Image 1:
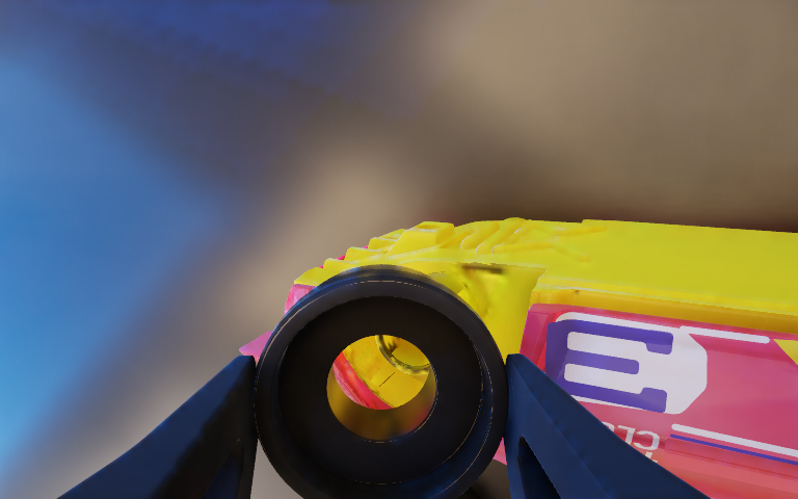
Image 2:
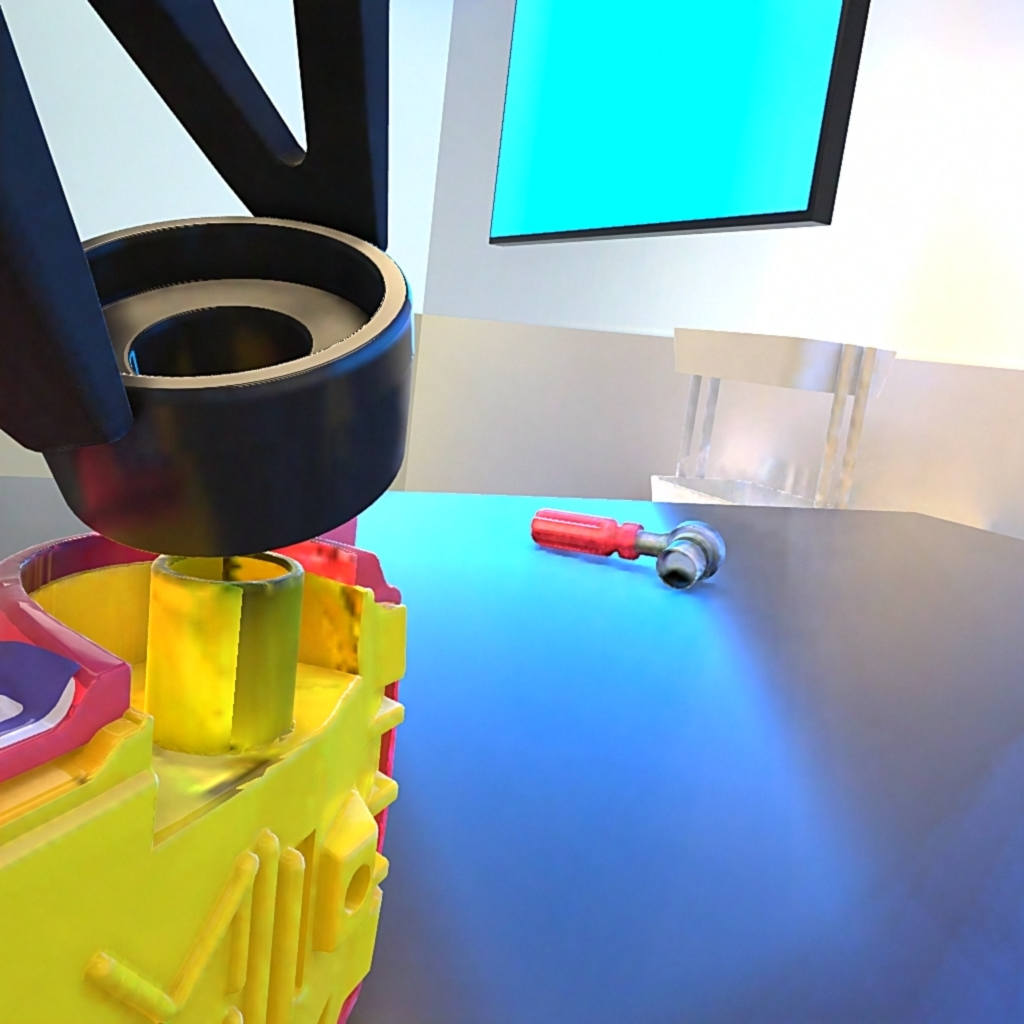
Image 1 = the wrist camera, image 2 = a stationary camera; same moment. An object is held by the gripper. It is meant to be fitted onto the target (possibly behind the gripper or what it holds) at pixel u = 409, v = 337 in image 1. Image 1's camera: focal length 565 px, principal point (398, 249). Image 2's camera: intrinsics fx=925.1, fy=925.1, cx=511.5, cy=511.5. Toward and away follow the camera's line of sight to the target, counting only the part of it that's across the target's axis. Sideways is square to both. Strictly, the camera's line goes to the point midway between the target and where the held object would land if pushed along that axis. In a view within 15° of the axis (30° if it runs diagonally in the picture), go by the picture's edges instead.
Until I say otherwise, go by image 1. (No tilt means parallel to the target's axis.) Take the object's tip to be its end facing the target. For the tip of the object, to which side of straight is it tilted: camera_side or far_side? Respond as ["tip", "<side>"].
["tip", "far_side"]

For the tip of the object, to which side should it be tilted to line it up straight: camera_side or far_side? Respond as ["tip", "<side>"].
["tip", "camera_side"]

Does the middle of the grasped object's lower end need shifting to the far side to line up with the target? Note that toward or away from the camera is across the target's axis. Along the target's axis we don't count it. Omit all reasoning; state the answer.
yes

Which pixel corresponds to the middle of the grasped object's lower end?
(381, 362)

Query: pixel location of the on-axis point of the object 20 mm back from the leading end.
(381, 398)

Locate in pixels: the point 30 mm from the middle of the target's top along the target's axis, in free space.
(347, 393)

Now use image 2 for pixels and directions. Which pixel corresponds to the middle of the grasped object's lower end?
(238, 449)

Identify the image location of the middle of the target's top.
(230, 564)

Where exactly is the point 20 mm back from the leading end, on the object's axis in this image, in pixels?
(215, 312)

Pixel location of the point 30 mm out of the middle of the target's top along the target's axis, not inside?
(244, 343)

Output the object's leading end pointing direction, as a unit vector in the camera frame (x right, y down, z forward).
[-0.05, 0.78, 0.62]

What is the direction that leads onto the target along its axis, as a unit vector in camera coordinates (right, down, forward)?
[-0.12, 0.98, 0.18]

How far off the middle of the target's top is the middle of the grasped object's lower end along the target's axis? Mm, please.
16 mm

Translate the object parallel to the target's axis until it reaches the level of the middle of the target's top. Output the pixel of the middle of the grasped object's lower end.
(231, 565)

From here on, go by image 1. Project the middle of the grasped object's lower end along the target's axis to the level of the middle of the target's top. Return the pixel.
(411, 335)

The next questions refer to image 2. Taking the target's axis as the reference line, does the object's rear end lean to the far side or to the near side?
near side

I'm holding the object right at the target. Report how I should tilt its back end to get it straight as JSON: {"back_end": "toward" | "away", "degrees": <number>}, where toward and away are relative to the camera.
{"back_end": "away", "degrees": 26}
